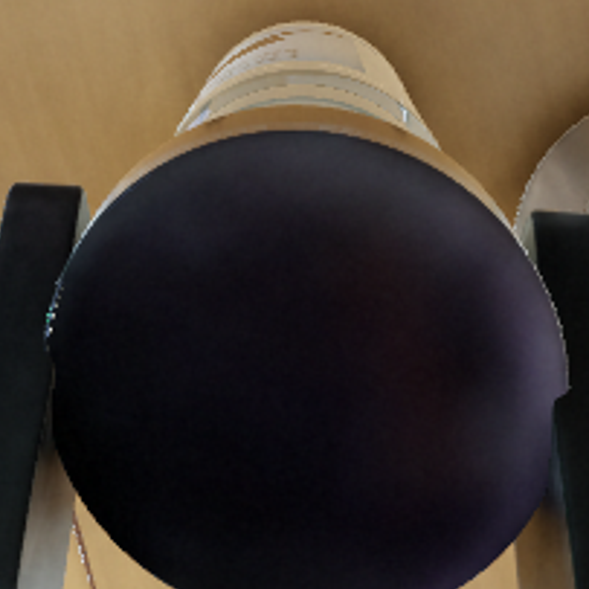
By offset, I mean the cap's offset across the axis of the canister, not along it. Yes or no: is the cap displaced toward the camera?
Yes
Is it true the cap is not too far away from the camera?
Yes
